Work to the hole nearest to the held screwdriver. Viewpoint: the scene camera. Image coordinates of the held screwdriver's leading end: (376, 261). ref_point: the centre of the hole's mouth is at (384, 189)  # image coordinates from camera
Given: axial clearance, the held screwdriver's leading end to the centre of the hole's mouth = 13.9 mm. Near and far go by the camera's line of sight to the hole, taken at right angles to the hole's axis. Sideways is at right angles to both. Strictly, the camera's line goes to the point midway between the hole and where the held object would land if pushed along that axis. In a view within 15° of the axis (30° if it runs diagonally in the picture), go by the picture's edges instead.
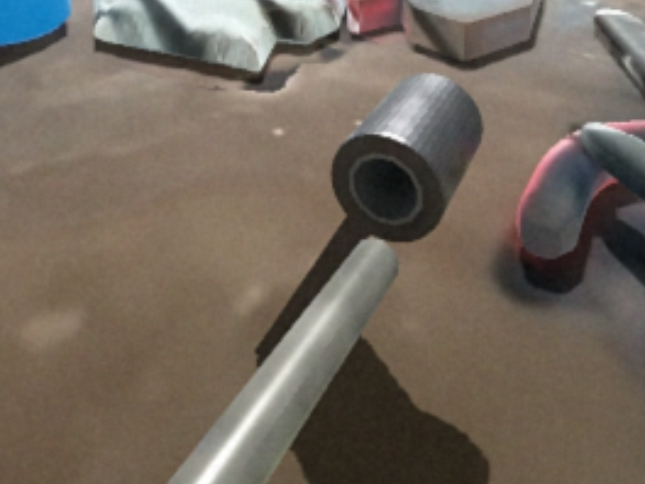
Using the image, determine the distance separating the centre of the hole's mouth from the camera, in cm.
8.4 cm
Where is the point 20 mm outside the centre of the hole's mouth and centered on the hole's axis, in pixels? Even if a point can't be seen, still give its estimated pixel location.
(308, 298)
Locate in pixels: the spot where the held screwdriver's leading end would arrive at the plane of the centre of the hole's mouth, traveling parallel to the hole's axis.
(420, 189)
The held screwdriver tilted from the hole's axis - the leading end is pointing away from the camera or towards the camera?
away
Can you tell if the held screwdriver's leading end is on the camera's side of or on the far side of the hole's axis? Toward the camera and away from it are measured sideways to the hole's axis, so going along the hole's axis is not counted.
camera's side
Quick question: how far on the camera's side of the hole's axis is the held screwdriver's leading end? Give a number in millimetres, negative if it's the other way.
3
